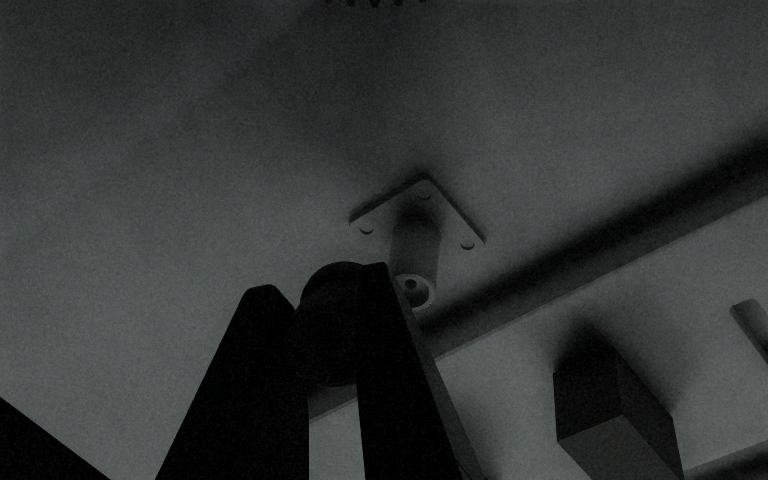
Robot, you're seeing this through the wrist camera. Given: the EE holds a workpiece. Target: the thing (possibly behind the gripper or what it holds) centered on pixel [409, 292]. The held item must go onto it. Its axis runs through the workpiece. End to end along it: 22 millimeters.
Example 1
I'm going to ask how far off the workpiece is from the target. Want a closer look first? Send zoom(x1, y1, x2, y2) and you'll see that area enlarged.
zoom(220, 220, 470, 470)
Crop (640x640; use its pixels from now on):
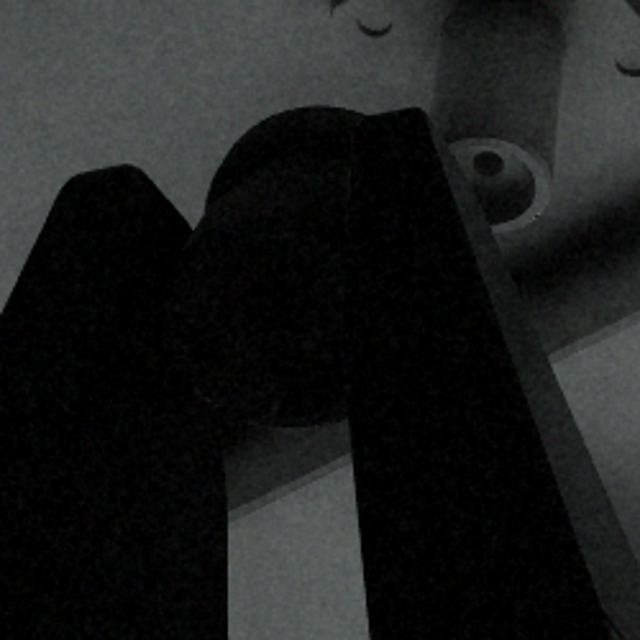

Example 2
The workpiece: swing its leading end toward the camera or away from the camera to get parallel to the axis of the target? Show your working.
If it were straight, the workpiece would be seen about 41° from end-on
It's seen about 28° from end-on
Its tail end leans 41 - 28 = 13° toward the camera, so its leading end points away from the camera
Answer: Toward

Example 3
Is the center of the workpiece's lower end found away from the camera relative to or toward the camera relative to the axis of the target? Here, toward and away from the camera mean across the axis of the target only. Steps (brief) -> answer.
Leading end at (331, 212), target at (484, 186)
Gap along the axis ≈ 2.4 mm
Pushed straight on, it lands at (336, 187)
Its miss has a component of 26.4 px away from the camera
Scale that way ≈ 12.32 px/mm
Offset = 26.4 / 12.32 = 2.1 mm
Answer: Away

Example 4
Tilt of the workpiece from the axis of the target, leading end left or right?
Right

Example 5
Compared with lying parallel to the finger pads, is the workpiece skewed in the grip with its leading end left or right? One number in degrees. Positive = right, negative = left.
0

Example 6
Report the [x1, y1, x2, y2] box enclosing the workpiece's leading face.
[214, 102, 449, 318]

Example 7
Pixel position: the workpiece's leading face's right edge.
(447, 237)

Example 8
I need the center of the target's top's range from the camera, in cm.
14.4 cm

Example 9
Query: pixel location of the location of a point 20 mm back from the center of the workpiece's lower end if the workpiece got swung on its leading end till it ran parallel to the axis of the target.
(281, 449)

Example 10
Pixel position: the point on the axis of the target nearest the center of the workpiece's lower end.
(481, 211)

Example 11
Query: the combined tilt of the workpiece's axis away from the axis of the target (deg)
15 degrees
